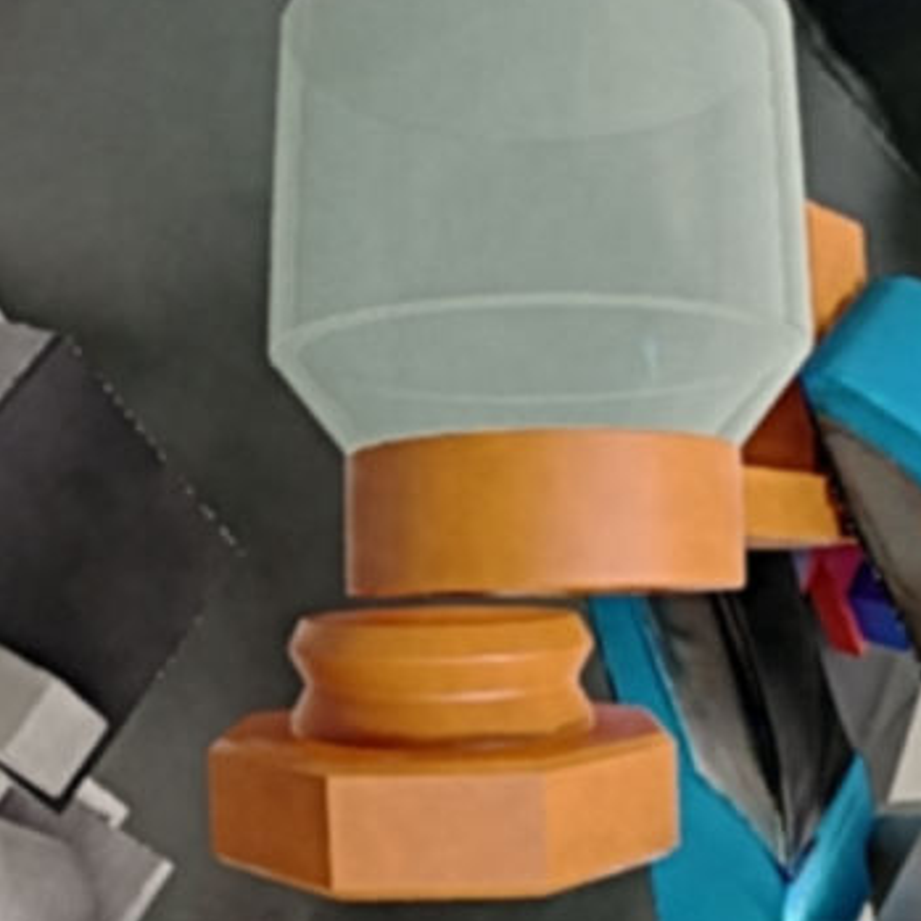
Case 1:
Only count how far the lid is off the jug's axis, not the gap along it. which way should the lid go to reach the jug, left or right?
right

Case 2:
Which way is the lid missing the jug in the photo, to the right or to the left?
It's missing it to the left.

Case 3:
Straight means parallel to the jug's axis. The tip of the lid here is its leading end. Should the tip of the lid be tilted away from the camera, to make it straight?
Yes
